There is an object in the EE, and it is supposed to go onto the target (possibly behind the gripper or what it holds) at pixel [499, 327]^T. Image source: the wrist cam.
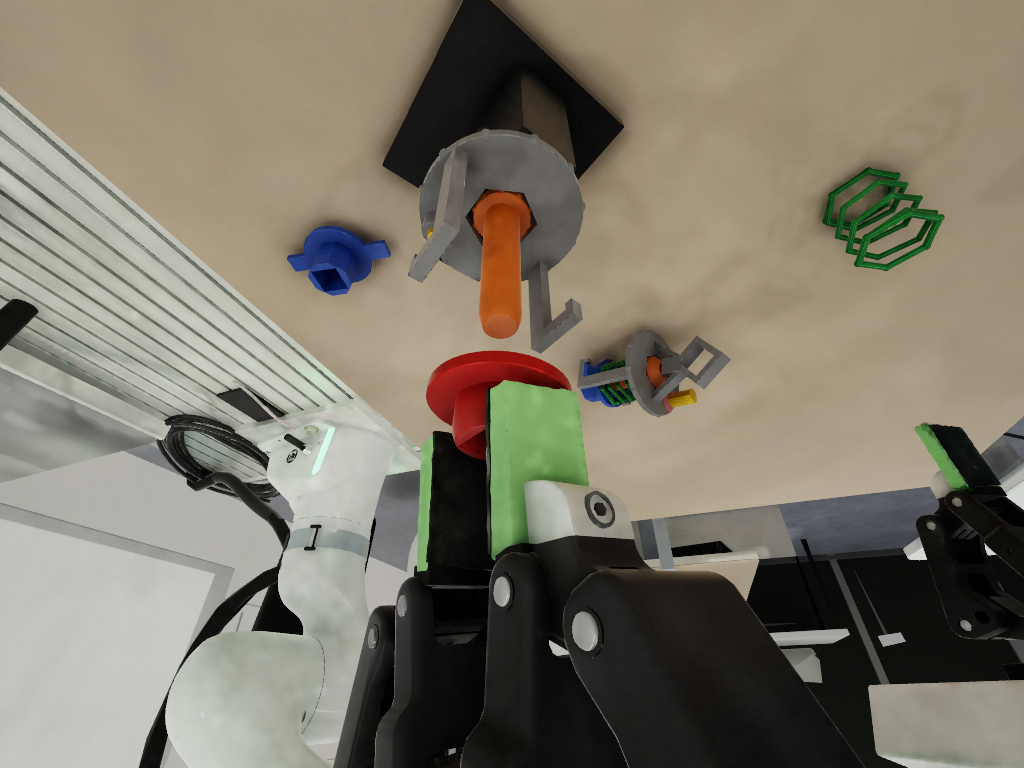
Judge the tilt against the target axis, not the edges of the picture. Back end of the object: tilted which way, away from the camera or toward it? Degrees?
Away from the camera, 3°
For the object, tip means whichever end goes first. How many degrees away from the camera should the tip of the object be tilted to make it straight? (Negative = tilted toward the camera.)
3°
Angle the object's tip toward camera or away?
away
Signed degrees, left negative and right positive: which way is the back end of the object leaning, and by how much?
-2°
